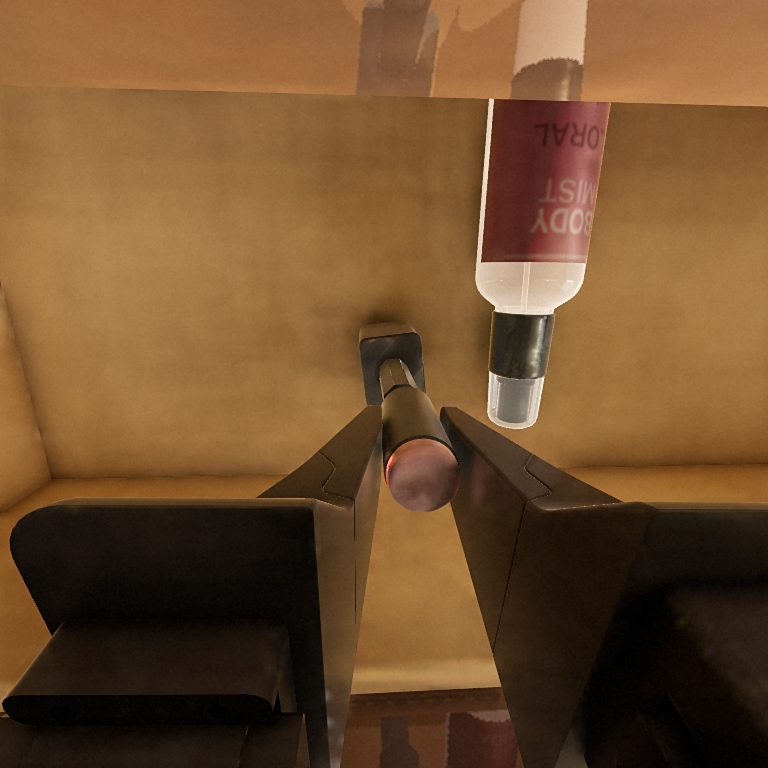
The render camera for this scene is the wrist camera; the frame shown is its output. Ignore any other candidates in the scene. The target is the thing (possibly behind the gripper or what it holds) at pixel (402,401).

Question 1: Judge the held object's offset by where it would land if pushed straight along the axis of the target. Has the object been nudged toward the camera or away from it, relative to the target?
Away from it

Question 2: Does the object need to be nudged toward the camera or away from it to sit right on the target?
Toward it

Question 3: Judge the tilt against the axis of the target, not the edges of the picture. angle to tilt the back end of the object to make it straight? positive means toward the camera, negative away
-3°
